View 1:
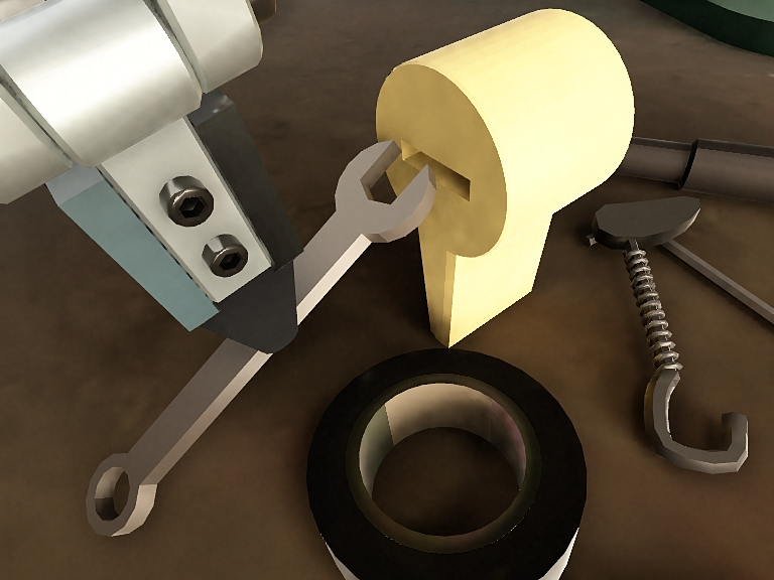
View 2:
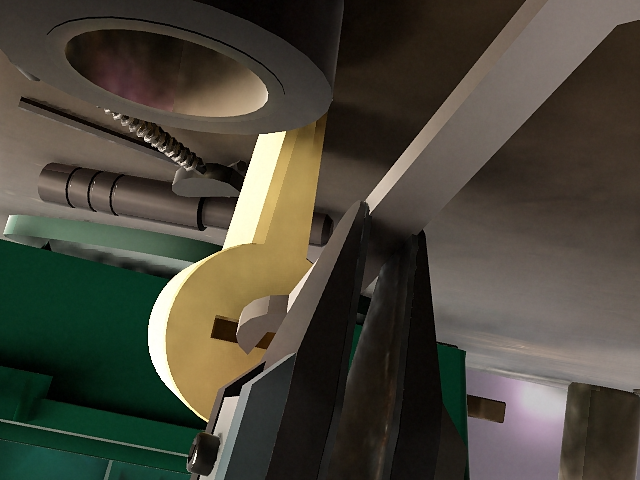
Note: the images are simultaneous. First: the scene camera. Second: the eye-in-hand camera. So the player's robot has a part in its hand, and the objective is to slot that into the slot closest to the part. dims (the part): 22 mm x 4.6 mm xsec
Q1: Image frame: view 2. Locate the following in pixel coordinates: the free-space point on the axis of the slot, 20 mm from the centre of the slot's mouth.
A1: (288, 340)
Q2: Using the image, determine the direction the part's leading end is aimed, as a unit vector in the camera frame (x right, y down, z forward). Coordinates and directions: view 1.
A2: [0.66, -0.75, -0.07]
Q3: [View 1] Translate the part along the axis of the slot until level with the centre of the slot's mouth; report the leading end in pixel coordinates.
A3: (425, 151)
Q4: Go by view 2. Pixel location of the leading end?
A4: (272, 353)
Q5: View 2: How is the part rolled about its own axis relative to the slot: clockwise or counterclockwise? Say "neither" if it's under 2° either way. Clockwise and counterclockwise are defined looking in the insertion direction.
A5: clockwise
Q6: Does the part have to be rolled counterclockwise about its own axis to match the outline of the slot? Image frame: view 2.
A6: yes
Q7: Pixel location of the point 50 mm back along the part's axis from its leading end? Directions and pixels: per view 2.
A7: (387, 220)
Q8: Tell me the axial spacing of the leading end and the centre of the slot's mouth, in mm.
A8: 3 mm
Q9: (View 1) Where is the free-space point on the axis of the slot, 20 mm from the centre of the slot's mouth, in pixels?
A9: (357, 208)
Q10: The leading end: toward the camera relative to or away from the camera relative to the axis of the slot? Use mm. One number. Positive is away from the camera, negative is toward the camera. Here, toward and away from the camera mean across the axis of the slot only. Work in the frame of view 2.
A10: +2
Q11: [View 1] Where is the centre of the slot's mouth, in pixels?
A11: (433, 169)
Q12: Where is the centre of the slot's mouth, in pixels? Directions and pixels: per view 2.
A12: (260, 336)
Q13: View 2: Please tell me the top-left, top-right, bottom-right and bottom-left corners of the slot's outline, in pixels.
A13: (215, 314), (308, 335), (303, 357), (210, 337)
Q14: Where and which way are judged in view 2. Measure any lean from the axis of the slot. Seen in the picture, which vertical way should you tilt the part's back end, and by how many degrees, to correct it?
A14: Down, 30°
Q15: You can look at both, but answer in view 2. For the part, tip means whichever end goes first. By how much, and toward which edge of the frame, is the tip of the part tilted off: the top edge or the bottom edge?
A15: 30° toward the bottom edge
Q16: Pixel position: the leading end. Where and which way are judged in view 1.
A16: (414, 157)
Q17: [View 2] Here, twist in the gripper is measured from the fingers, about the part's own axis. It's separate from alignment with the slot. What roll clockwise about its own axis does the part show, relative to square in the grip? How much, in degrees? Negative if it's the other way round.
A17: -1
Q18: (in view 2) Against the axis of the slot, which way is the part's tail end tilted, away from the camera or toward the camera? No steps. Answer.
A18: away
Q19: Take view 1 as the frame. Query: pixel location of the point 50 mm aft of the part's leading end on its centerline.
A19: (262, 331)
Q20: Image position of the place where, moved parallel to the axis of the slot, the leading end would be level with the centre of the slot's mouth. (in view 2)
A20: (268, 352)
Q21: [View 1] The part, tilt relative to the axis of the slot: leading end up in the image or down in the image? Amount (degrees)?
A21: up, 22°
